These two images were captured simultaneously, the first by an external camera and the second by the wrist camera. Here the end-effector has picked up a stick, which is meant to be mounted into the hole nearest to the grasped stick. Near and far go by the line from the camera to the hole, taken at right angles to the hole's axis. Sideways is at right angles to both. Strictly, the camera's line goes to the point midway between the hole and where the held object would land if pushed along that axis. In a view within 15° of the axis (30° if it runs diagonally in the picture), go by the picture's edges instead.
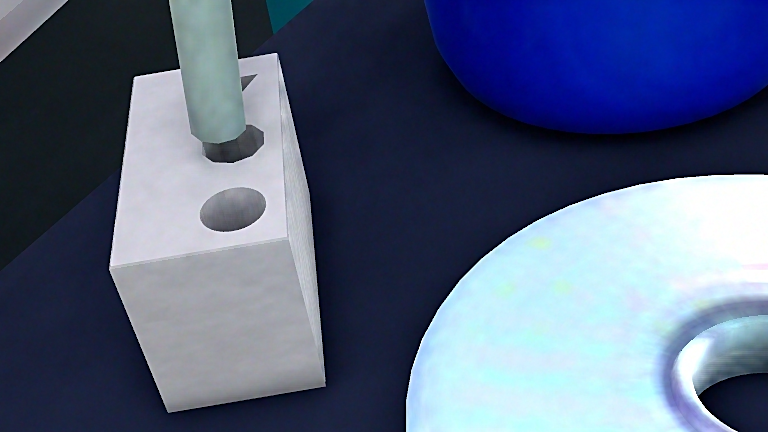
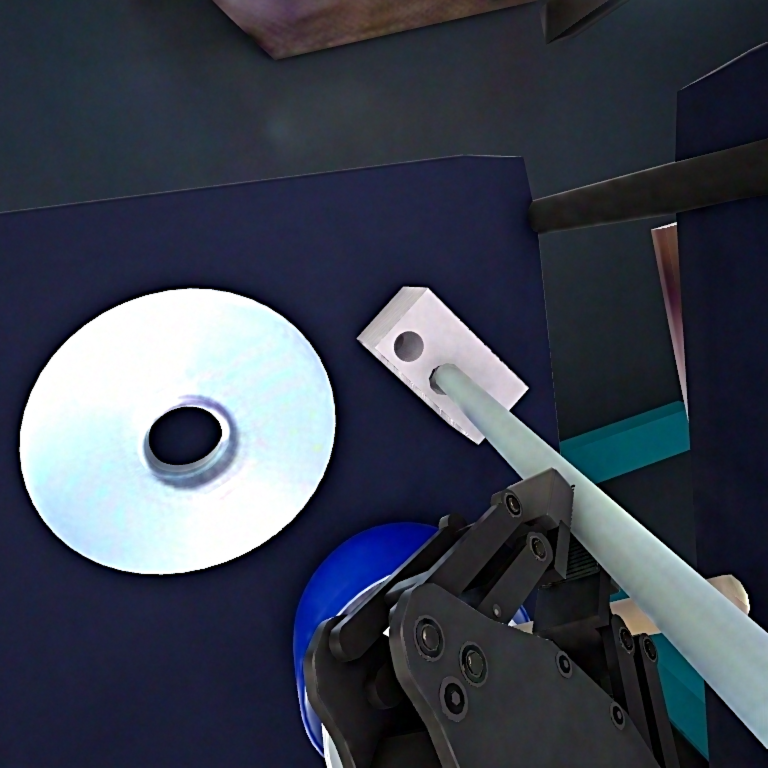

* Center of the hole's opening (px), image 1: [232, 143]
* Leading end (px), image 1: [218, 126]
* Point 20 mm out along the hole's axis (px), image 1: [213, 71]
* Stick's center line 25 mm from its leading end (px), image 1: [204, 31]
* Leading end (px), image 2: [447, 376]
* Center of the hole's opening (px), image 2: [443, 379]
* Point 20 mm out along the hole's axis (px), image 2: [457, 386]
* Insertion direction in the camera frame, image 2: [-0.21, -0.16, 0.96]
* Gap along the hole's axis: 6.7 mm
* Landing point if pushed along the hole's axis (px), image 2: [443, 374]
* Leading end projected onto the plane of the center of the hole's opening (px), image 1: [225, 149]

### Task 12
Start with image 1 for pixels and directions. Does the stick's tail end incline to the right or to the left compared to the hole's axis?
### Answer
Right

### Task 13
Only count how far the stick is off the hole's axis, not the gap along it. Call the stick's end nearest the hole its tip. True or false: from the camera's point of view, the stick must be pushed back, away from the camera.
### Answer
True

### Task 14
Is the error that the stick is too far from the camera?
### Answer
No

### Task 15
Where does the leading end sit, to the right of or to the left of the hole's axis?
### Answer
Left
